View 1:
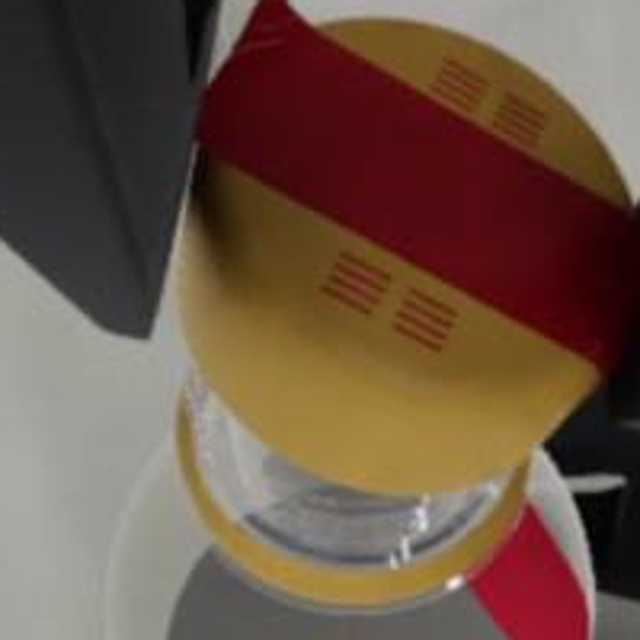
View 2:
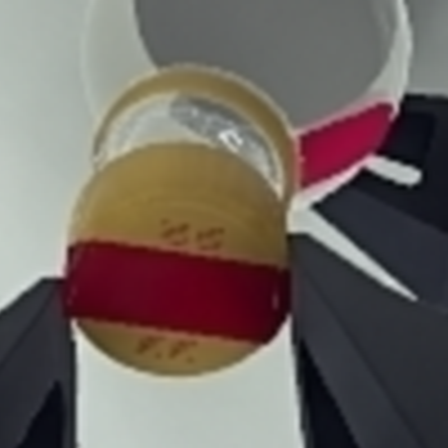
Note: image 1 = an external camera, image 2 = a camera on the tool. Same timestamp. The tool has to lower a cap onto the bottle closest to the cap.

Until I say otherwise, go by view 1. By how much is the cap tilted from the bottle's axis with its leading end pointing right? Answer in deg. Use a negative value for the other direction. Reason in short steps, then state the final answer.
Leading end at (390, 305)
10 mm back along its center line: (429, 224)
If it were straight, that would be at (396, 213)
The difference has a component of 34.3 px right
At about 15.76 px/mm, that's 34.3 / 15.76 = 2.2 mm
Its rear end leans asin(2.2 / 10) = 13° that way, so its leading end points left
=> -13
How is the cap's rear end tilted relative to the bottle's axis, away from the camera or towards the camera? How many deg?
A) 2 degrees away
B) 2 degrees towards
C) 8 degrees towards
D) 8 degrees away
B
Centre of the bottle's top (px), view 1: (358, 346)
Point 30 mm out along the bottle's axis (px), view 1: (366, 24)
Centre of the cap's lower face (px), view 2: (178, 238)
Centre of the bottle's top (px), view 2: (171, 218)
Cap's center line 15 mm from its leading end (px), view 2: (179, 304)
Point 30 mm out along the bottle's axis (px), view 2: (115, 349)
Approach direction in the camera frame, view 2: [0.28, -0.55, 0.79]
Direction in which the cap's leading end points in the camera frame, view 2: [0.06, -0.56, 0.82]
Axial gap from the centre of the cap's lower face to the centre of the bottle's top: 5.5 mm
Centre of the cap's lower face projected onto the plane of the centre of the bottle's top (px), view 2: (186, 217)
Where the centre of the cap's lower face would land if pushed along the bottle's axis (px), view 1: (387, 346)
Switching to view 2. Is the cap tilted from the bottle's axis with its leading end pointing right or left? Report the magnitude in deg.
Left, 12 degrees
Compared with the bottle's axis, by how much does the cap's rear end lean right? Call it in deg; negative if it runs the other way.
12
